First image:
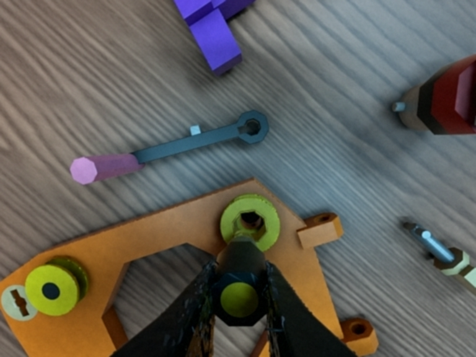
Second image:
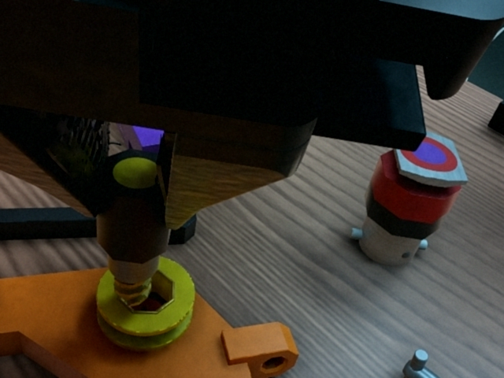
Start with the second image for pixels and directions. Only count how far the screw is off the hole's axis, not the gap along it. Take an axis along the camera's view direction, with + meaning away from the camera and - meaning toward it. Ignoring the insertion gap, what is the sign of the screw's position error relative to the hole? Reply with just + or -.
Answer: -
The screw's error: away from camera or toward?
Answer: Toward the camera.
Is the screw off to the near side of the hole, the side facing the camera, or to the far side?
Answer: near
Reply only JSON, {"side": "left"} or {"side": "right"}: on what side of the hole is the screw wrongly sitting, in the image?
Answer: {"side": "left"}
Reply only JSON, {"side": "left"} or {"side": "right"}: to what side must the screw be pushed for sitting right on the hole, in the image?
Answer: {"side": "right"}
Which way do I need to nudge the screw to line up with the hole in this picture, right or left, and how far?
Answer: Right, 4.8 mm
